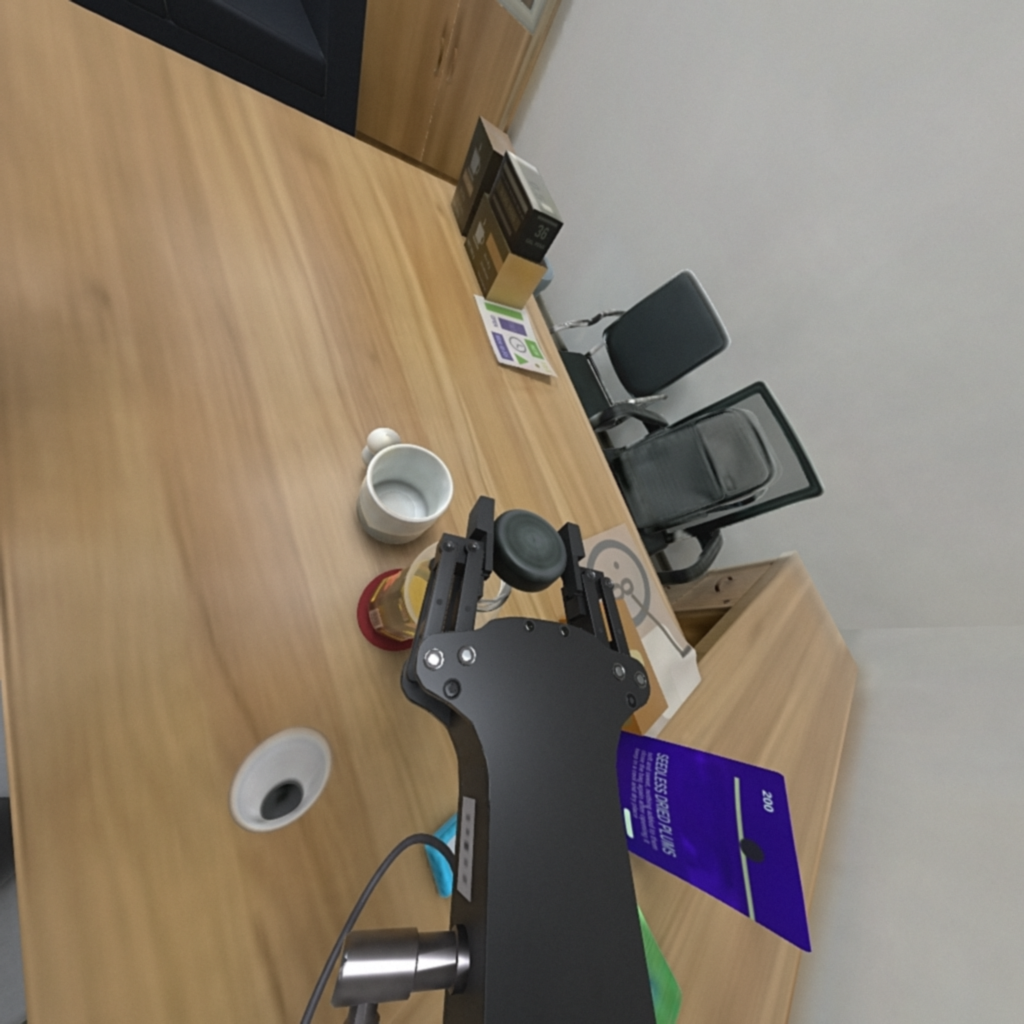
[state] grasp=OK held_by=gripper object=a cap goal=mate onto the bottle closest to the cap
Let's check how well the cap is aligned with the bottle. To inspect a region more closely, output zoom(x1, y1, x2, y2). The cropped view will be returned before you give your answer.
zoom(410, 470, 560, 620)
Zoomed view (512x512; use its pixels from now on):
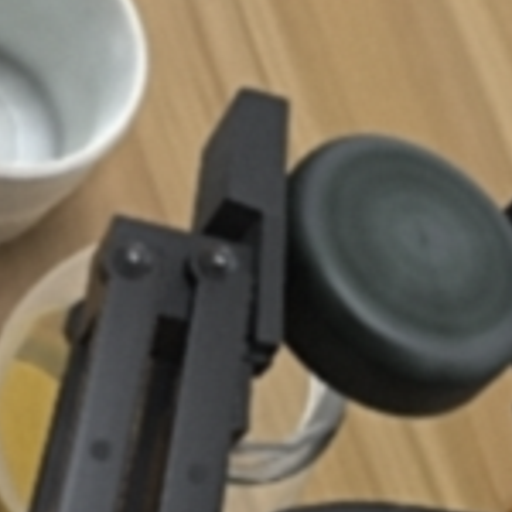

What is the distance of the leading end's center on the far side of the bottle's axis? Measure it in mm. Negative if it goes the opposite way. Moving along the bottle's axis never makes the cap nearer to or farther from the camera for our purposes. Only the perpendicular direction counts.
-1

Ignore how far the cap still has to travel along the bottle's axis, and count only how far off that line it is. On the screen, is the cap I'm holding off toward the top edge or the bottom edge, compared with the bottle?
top

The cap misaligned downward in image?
No

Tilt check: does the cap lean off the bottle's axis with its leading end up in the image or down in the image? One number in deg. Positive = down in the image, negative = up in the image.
+17

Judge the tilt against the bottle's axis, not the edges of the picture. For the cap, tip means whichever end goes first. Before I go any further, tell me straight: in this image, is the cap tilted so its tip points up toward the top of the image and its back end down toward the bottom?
No

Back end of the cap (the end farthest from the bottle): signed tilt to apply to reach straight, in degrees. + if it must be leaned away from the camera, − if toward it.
-7°

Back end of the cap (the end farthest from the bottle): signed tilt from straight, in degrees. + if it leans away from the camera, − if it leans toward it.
7°
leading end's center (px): x=378, y=287
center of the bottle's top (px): x=273, y=348
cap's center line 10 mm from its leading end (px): x=413, y=250
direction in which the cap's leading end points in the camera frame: [-0.48, 0.60, 0.64]
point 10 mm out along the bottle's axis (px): x=300, y=338
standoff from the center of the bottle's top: 37 mm
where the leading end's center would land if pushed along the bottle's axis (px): x=263, y=335
